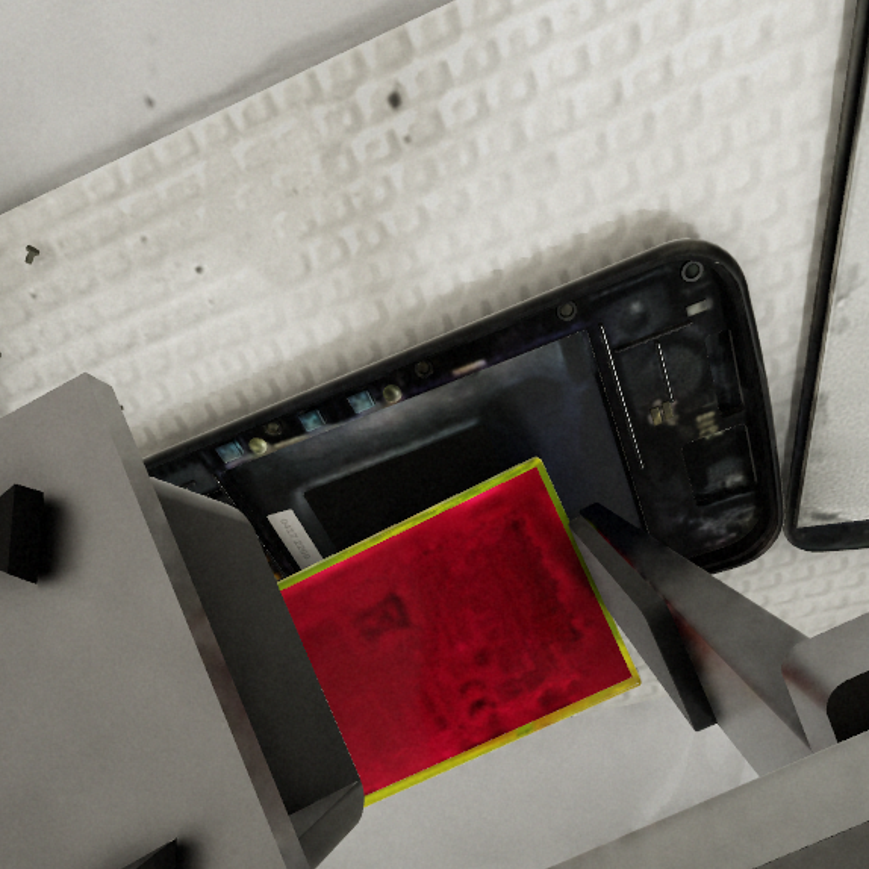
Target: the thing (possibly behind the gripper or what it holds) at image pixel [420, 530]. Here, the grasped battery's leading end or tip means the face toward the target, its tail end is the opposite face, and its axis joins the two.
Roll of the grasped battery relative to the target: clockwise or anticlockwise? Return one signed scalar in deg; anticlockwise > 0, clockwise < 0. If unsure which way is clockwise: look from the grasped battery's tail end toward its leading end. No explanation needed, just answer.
+3
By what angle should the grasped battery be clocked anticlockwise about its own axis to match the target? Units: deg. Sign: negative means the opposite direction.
-3
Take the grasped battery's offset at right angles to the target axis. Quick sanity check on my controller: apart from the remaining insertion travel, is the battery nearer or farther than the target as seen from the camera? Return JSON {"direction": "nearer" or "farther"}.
{"direction": "farther"}
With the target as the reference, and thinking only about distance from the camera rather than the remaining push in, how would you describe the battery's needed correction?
Closer to the camera
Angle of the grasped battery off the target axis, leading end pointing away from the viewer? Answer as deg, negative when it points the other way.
+23
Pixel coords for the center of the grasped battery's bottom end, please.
(412, 652)
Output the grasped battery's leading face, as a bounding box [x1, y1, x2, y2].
[180, 454, 638, 825]
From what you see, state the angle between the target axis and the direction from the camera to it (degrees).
36°
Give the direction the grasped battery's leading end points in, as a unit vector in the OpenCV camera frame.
[-0.01, -0.26, 0.97]
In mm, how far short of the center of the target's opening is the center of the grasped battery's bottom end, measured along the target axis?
21.1 mm
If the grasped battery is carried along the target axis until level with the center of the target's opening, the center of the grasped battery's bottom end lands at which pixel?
(417, 584)
